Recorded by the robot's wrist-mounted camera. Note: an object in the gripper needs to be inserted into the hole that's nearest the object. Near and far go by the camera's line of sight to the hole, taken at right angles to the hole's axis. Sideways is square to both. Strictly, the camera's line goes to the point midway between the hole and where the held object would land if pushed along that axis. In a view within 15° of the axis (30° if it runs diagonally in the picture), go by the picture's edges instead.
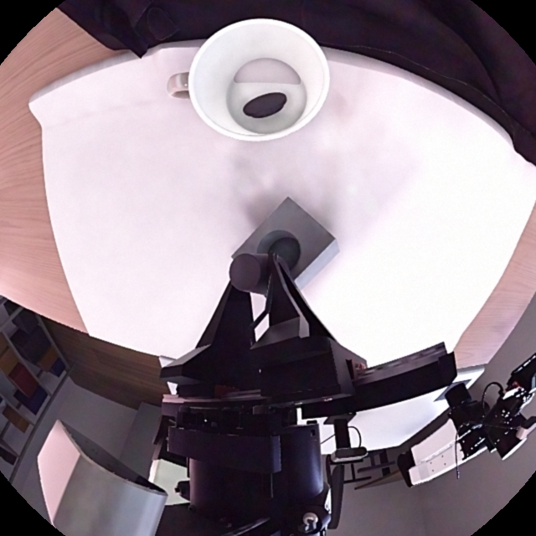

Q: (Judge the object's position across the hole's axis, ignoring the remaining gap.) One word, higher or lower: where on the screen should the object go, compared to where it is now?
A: higher

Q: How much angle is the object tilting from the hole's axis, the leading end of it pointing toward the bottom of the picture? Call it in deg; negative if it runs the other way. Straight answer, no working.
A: -5

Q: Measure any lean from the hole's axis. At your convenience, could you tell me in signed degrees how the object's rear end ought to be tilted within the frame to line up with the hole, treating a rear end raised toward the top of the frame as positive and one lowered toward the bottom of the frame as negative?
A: +5°

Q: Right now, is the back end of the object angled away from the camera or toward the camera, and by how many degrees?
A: Away from the camera, 3 degrees

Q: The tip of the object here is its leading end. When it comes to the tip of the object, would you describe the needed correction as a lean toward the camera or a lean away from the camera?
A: Away

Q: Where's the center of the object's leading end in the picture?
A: (270,275)

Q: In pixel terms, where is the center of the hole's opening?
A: (277,252)

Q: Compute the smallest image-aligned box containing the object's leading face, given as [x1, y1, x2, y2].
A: [251, 254, 289, 296]

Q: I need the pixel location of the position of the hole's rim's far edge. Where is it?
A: (259,243)

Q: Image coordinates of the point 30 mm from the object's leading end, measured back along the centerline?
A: (248,272)

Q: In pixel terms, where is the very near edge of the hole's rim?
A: (298,261)

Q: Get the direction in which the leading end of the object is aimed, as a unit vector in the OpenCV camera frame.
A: [0.44, 0.08, 0.90]

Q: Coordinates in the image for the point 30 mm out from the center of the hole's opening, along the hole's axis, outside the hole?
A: (262,242)

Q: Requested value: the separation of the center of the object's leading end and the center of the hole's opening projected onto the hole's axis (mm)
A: 5.7 mm

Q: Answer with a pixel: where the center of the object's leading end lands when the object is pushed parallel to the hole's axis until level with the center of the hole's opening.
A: (272,275)

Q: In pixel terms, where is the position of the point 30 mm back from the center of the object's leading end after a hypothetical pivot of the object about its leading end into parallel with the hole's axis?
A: (252,269)
